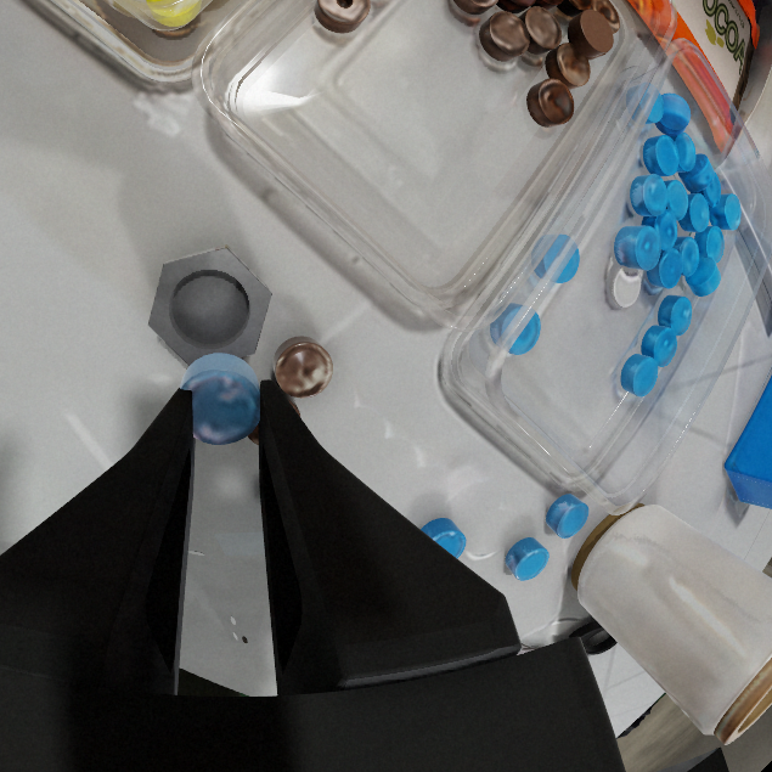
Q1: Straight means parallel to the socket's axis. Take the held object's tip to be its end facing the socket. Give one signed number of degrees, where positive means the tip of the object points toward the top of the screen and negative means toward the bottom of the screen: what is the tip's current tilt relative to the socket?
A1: 6.3
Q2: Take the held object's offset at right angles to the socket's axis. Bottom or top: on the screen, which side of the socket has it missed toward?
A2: bottom
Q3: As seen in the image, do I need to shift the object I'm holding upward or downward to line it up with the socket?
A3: upward
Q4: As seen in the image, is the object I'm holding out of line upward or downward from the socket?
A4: downward
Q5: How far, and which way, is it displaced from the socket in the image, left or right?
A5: 3.2 mm right
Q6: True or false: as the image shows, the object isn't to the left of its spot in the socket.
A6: True
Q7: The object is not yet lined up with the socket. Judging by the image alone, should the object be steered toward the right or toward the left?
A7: Toward the left
